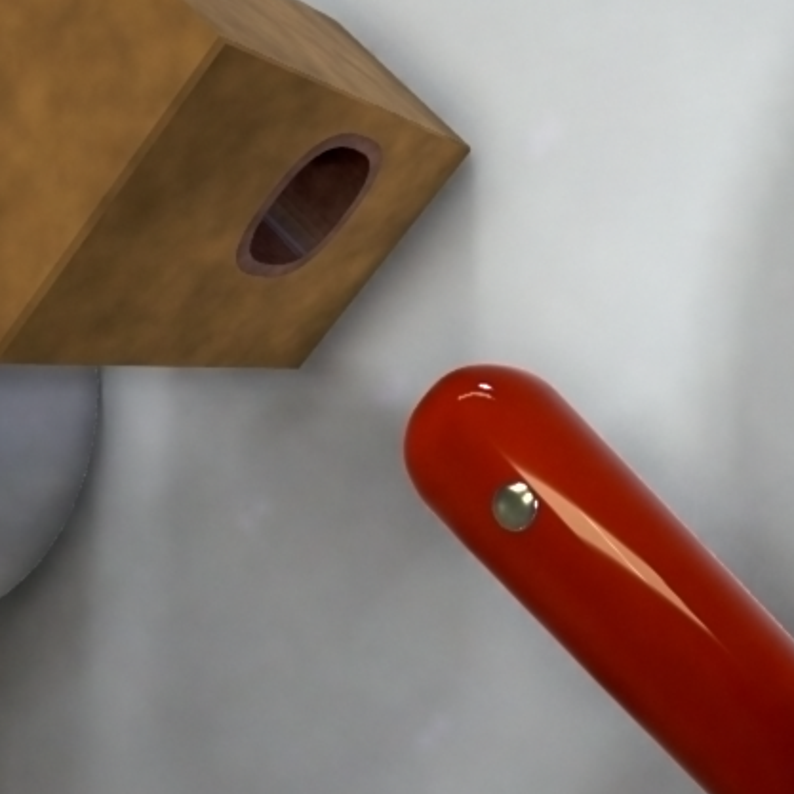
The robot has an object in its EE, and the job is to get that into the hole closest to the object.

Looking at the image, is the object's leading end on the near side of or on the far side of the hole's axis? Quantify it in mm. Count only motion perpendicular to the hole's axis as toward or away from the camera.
near side, 15.0 mm
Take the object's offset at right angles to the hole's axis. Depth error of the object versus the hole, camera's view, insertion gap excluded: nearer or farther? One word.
nearer
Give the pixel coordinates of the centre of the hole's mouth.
(311, 207)
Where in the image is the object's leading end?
(436, 390)
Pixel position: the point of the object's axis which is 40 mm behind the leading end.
(701, 663)
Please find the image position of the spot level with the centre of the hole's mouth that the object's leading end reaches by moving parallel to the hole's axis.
(231, 182)
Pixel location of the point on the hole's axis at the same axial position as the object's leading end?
(496, 392)
